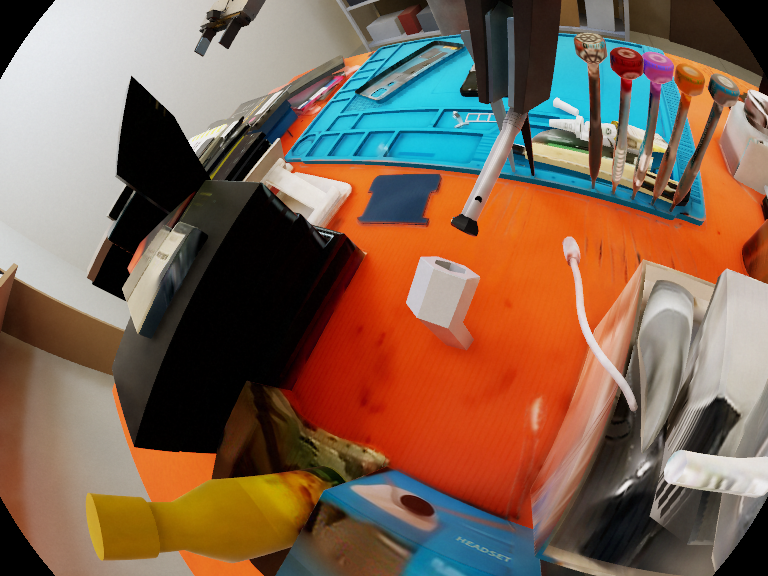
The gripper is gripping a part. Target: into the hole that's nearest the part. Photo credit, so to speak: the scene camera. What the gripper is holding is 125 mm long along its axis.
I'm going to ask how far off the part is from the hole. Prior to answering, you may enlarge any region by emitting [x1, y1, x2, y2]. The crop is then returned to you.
[380, 120, 570, 310]
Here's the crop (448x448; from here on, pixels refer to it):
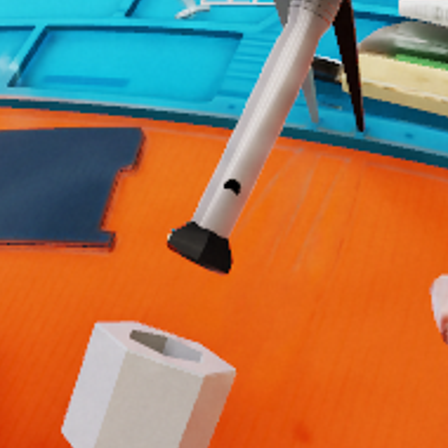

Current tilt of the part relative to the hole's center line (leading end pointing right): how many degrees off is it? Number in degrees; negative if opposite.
-8.3

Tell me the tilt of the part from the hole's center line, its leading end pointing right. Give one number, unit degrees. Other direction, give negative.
-8.3

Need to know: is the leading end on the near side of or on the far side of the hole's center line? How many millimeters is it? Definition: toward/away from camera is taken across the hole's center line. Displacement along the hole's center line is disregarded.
Can't tell exactly from this view: probably between 8 mm to the near side and 2 mm to the far side. A closer look or another angle would help.
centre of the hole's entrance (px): (167, 345)
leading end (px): (194, 260)
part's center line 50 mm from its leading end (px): (300, 37)
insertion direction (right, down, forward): [-0.26, 0.90, 0.34]
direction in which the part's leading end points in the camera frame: [-0.39, 0.85, 0.36]
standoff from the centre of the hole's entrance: 18 mm
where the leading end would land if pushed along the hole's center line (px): (166, 345)
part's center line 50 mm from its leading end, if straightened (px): (266, 23)
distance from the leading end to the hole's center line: 0 mm
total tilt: 8.3°
